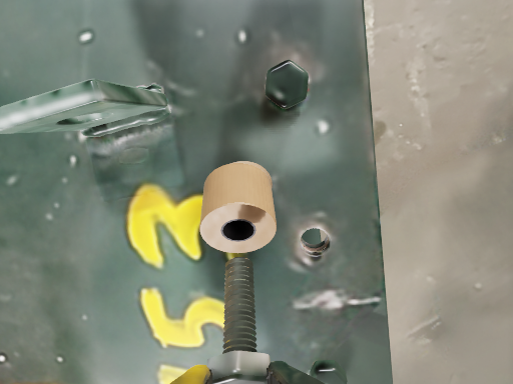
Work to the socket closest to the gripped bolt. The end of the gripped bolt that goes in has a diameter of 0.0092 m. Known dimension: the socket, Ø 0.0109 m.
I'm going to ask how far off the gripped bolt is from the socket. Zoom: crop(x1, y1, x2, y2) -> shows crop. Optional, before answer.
crop(110, 174, 320, 384)
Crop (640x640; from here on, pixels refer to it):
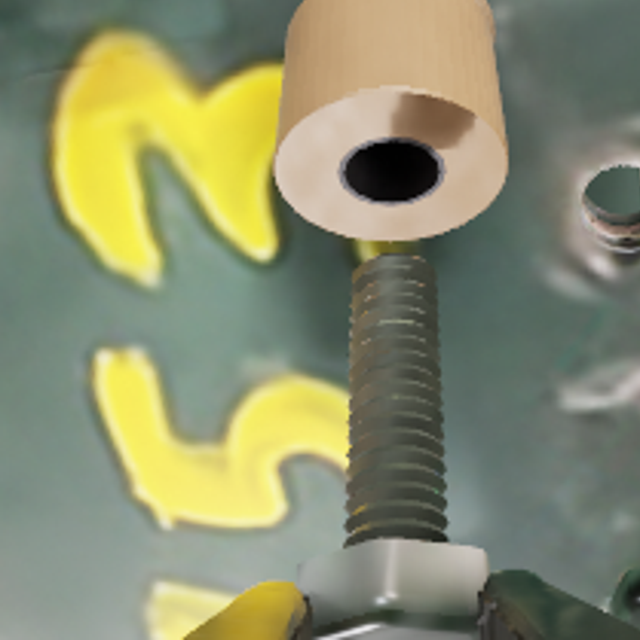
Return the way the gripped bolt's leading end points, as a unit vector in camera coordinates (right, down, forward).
[-0.05, -0.69, 0.72]
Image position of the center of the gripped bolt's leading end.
x=394, y=273
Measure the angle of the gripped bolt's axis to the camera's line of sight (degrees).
57.2°
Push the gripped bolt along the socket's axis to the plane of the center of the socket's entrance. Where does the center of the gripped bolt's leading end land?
x=392, y=190
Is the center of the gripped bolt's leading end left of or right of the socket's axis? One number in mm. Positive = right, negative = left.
0
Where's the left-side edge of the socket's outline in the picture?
x=343, y=174
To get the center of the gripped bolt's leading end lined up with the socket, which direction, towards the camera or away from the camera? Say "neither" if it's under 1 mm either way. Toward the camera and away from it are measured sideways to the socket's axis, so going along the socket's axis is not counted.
towards
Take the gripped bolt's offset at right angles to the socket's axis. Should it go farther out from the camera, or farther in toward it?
Farther in toward the camera, 3 mm.
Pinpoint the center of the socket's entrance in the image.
x=392, y=172
